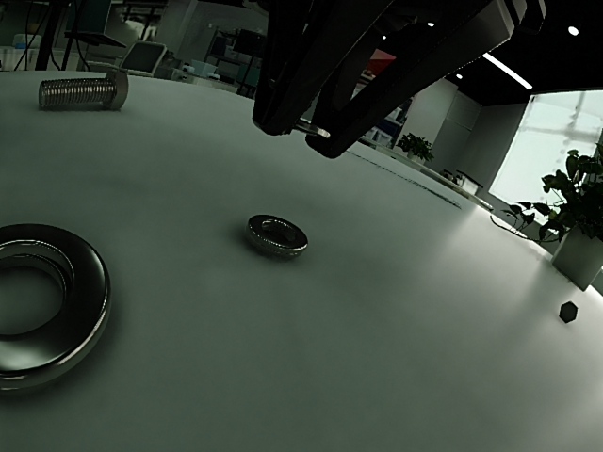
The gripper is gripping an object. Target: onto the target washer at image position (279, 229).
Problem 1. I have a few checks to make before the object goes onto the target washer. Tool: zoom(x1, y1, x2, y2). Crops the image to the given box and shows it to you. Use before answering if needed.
zoom(140, 60, 360, 280)
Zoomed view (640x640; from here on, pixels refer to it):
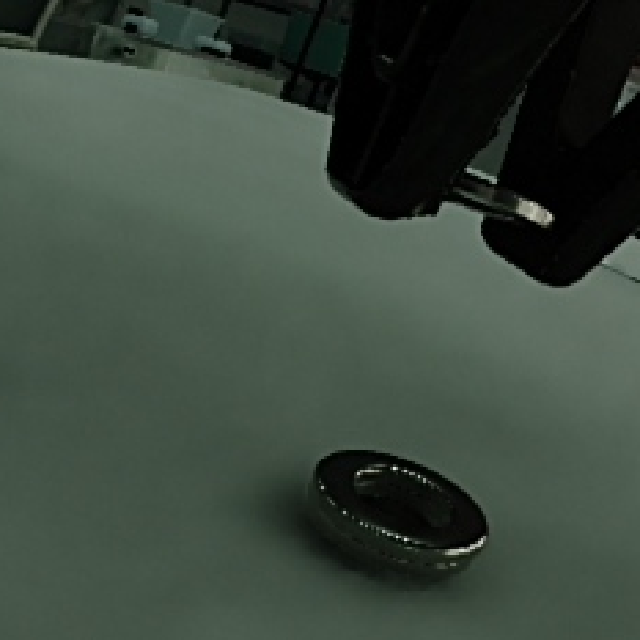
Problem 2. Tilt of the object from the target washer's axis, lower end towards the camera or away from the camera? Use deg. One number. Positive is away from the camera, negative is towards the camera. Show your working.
If it were straight, the object would be seen about 85° from end-on
It's seen about 95° from end-on
Its back end leans 95 - 85 = 10° away from the camera, so its lower end points towards the camera
=> -10
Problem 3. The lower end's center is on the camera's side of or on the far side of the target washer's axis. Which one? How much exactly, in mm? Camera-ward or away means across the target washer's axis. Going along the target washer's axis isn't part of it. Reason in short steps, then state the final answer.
Lower end at (462, 200), target washer at (404, 495)
Gap along the axis ≈ 29.6 mm
Pushed straight on, it lands at (367, 443)
Its miss has a component of 35.0 px away from the camera
Scale that way ≈ 3.72 px/mm
Offset = 35.0 / 3.72 = 9.4 mm
=> 9.4 mm to the far side
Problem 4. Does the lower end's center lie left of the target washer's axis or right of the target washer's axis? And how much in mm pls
5.8 mm left
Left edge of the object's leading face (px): (375, 168)
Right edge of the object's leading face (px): (549, 234)
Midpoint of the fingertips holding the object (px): (448, 236)
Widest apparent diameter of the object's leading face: 186 px
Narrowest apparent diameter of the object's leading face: 15 px
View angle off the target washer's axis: 65 deg
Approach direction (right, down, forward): [-0.37, 0.84, 0.39]
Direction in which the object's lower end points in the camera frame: [-0.36, 0.90, 0.24]
